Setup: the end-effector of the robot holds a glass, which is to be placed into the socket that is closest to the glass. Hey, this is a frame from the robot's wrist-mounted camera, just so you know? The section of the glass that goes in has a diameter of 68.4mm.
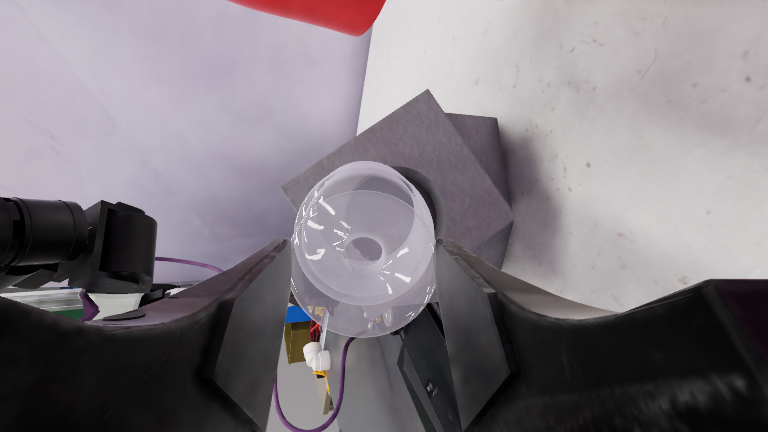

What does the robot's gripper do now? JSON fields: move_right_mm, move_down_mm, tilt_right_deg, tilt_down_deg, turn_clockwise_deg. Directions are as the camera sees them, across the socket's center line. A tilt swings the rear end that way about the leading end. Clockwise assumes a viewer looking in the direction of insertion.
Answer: {"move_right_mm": 22.6, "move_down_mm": 0.7, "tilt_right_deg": 2, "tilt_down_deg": -13, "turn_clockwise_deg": 0}

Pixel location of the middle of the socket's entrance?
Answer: (395, 216)

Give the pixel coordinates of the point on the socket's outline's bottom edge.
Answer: (396, 268)

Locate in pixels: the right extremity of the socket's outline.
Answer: (446, 217)

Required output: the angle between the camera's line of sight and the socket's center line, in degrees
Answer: 6

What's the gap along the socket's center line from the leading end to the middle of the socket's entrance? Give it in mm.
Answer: Can't tell exactly from nearly end-on: roughly 7 to 37 mm. A look from the side would help.

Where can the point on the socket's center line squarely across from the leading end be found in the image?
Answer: (400, 215)

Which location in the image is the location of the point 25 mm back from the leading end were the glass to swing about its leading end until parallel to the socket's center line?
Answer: (366, 211)

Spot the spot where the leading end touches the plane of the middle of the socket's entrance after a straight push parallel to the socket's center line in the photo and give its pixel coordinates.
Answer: (364, 215)
